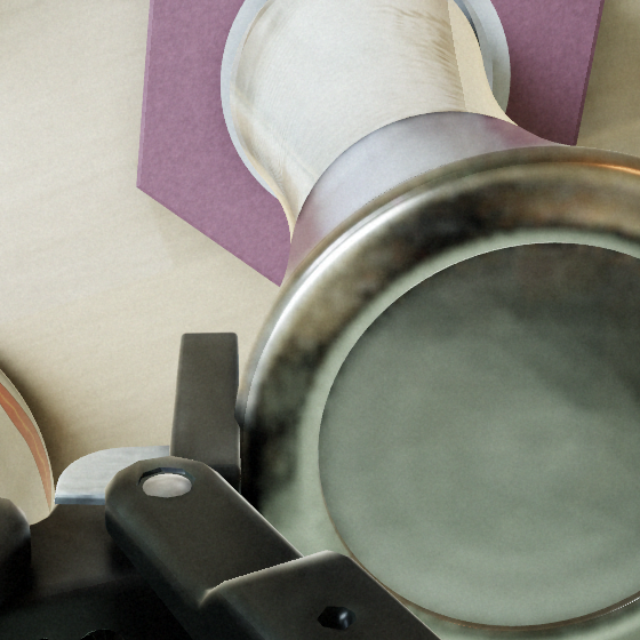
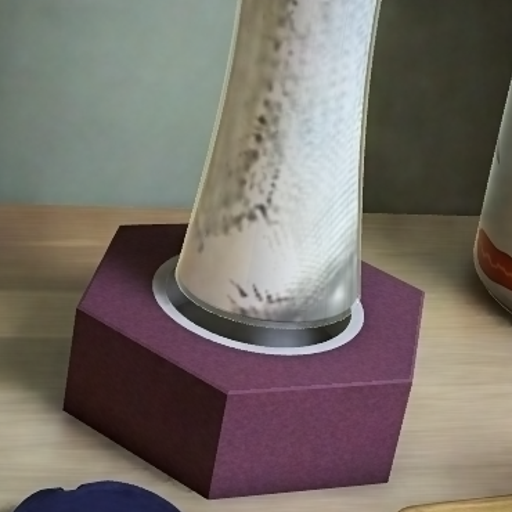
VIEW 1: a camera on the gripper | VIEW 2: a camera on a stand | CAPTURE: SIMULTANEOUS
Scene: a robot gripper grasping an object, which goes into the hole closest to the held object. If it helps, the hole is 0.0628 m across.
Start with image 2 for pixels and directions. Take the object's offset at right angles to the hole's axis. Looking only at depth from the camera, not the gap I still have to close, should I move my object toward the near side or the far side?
Toward the near side.
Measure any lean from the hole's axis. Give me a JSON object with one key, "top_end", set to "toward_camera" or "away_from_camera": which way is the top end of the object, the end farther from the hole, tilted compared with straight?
{"top_end": "away_from_camera"}
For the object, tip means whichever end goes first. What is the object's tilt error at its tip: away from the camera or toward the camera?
The tip is off by 3° toward the camera.
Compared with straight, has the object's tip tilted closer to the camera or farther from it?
Closer to the camera.
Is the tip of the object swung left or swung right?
It's swung right.
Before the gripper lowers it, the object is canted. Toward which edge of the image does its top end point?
Left
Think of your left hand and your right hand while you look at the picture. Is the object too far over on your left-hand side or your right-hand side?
It's too far over on the right-hand side.
